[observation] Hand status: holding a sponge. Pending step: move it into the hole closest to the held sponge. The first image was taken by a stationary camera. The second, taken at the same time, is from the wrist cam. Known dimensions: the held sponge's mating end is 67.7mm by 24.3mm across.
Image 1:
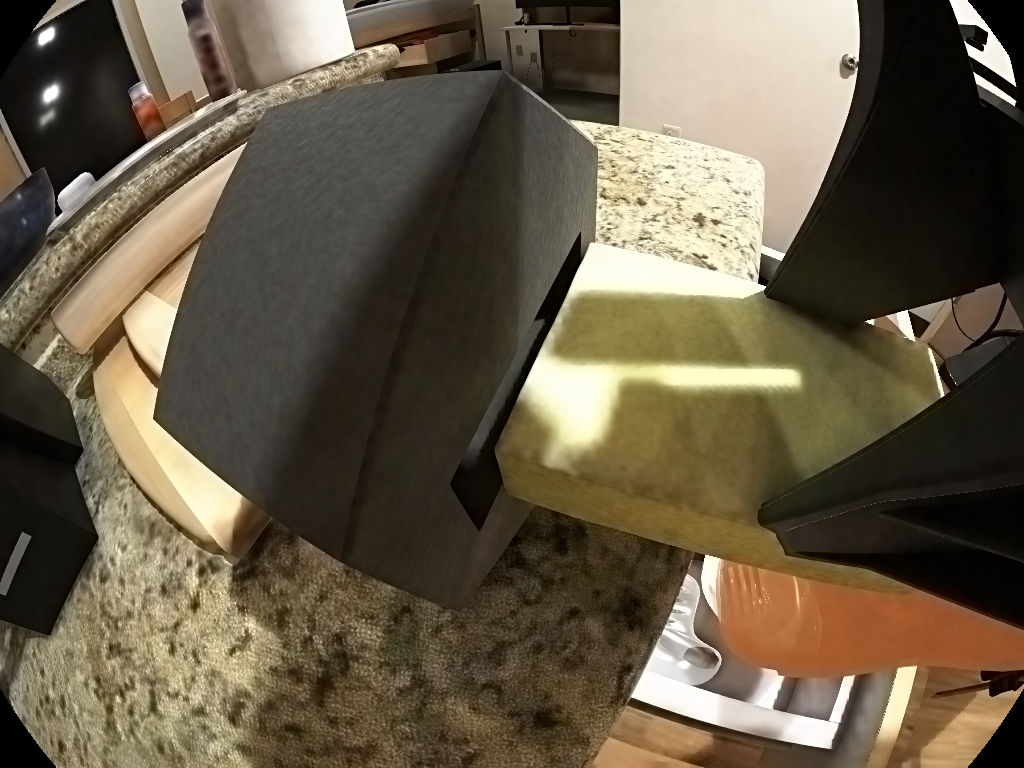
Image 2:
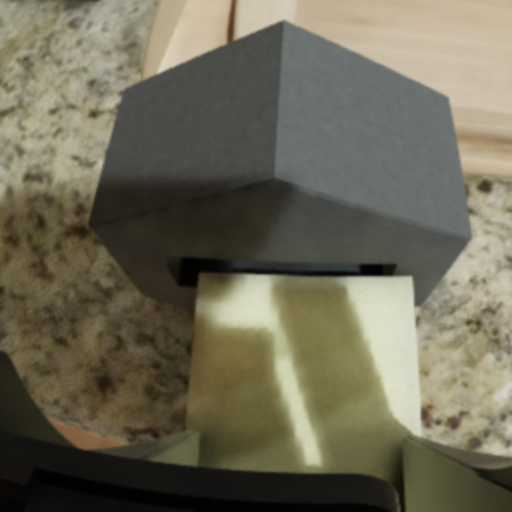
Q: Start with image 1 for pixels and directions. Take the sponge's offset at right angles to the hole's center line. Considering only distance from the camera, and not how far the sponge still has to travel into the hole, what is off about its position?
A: It is too far from the camera
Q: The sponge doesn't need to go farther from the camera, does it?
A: No, it doesn't.
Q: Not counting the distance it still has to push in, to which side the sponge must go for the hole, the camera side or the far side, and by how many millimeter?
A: To the camera side, 9.0 mm.
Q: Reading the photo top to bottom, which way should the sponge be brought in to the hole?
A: Toward the bottom
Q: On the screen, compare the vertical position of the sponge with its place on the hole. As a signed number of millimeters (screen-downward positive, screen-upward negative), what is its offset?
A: -3.9 mm
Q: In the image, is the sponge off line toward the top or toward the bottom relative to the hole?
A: Toward the top
